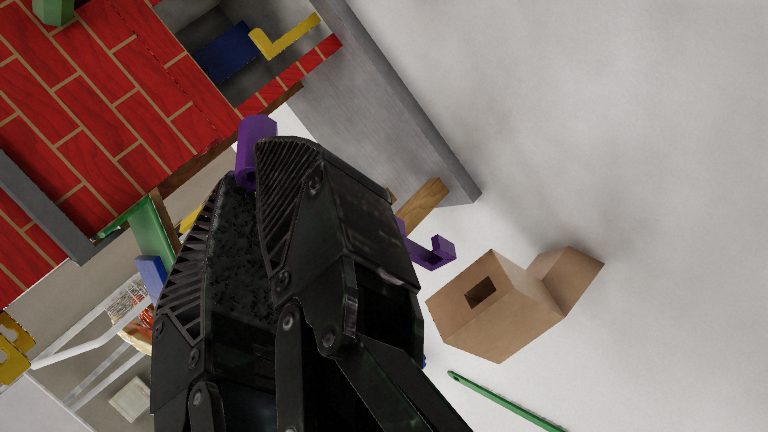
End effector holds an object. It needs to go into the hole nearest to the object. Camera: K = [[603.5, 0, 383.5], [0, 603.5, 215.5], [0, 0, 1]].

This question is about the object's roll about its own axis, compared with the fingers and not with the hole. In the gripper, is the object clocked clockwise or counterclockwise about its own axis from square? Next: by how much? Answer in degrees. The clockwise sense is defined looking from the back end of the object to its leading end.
Clockwise, 13.2°

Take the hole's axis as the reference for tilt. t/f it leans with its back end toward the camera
false

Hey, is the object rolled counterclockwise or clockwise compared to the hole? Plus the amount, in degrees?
Clockwise, 15.2°

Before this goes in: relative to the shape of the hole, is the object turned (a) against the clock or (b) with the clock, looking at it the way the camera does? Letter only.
b

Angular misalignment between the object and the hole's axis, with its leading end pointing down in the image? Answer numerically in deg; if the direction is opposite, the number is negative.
0.3

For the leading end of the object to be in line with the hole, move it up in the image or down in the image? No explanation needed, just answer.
Down

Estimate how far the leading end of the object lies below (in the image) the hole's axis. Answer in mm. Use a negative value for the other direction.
-6
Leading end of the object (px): [442, 258]
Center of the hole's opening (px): [479, 292]
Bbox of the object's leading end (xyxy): [429, 243, 457, 272]
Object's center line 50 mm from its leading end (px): [365, 214]
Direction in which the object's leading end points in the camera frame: [0.67, 0.39, 0.63]
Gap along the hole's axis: 35 mm
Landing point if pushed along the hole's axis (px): [483, 280]
